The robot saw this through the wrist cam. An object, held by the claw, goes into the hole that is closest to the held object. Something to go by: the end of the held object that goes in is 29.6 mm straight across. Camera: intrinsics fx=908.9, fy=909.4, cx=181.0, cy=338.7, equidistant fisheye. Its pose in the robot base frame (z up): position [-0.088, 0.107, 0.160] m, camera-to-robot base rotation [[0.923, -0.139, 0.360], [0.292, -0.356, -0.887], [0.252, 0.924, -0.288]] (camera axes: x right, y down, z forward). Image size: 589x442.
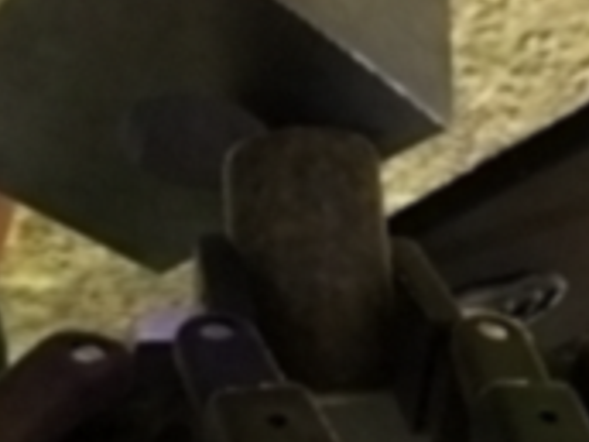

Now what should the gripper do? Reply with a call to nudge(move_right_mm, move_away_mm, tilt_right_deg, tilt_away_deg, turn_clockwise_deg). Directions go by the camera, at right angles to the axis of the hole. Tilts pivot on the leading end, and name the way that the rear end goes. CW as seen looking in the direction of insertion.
nudge(-20.0, 10.1, -12, -16, 0)

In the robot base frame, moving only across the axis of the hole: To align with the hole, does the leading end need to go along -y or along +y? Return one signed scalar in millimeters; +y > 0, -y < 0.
-15.0

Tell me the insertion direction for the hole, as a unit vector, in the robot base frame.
[0.43, 0.00, -0.90]

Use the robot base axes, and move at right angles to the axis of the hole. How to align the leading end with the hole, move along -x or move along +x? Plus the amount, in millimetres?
-x, 15.1 mm

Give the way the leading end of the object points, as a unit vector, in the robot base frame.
[0.16, 0.21, -0.97]

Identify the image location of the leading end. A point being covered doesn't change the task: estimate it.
x=299, y=147

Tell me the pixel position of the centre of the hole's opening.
x=196, y=144

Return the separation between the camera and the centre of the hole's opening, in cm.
18.5 cm

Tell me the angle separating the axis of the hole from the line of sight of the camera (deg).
53°

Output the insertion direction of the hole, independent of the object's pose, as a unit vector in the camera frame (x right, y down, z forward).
[0.16, -0.90, 0.41]

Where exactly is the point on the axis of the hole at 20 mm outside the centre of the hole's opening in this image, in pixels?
x=179, y=227

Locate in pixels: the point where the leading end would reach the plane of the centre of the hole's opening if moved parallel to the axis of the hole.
x=301, y=130
